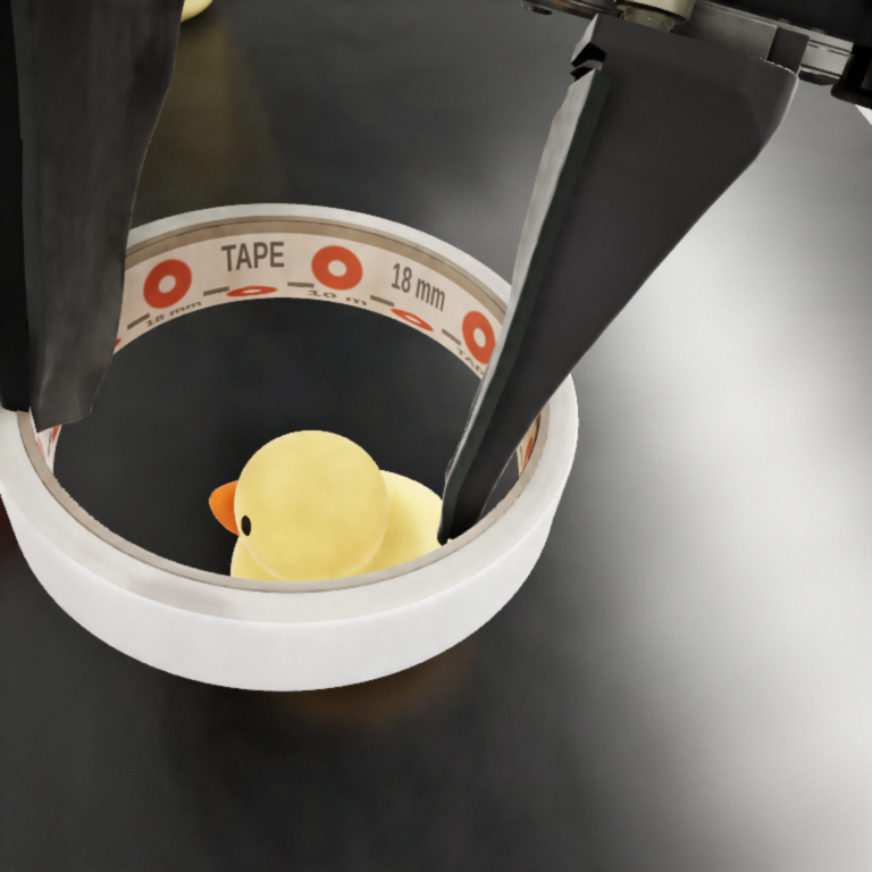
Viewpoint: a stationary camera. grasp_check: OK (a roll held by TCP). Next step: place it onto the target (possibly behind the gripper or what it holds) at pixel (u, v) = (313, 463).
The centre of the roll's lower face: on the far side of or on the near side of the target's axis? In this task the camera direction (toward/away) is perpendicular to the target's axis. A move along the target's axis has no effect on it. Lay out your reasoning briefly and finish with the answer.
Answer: Leading end at (293, 447), target at (313, 463)
Gap along the axis ≈ 6.2 mm
Pushed straight on, it lands at (293, 469)
Its miss has a component of 5.5 px to the near side
Scale that way ≈ 4.6 px/mm
Offset = 5.5 / 4.6 = 1.2 mm
Final answer: Near side
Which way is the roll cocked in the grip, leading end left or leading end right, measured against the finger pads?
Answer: Right
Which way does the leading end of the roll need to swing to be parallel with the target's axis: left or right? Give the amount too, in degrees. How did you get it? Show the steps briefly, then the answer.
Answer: Leading end at (293, 447)
10 mm back along its center line: (293, 405)
If it were straight, that would be at (292, 408)
The difference has a component of 1.4 px right
At about 6.33 px/mm, that's 1.4 / 6.33 = 0.2 mm
Its tail end leans asin(0.2 / 10) = 1° that way, so its leading end points left
Final answer: Right, 1 degree
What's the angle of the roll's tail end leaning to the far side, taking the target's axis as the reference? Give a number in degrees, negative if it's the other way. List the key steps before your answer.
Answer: If it were straight, the roll would be seen about 38° from end-on
It's seen about 42° from end-on
Its tail end leans 42 - 38 = 4° to the far side, so its leading end points to the near side
Final answer: 4
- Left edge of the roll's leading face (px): (10, 446)
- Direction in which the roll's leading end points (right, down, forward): [-0.12, 0.67, 0.73]
